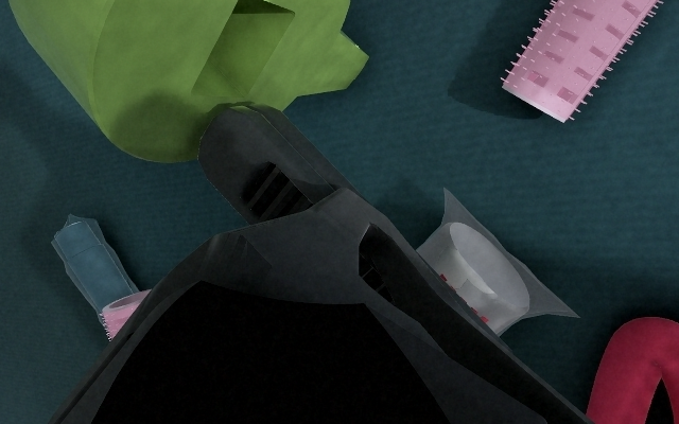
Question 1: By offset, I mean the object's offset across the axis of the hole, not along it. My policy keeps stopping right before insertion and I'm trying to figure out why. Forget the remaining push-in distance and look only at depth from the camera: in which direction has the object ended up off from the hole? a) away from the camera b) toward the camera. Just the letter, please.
a
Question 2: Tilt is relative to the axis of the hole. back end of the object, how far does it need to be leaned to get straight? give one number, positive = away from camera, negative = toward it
-6°
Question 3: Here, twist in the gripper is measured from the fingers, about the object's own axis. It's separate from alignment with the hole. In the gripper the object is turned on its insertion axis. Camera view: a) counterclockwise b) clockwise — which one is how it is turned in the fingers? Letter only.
a
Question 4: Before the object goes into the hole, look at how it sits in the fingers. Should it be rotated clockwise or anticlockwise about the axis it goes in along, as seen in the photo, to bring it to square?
It should be rotated clockwise.
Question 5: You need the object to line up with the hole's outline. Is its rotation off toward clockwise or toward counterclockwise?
It's off toward counterclockwise.
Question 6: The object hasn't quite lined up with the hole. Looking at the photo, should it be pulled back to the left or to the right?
It should be pulled back to the right.
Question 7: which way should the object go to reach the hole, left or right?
right
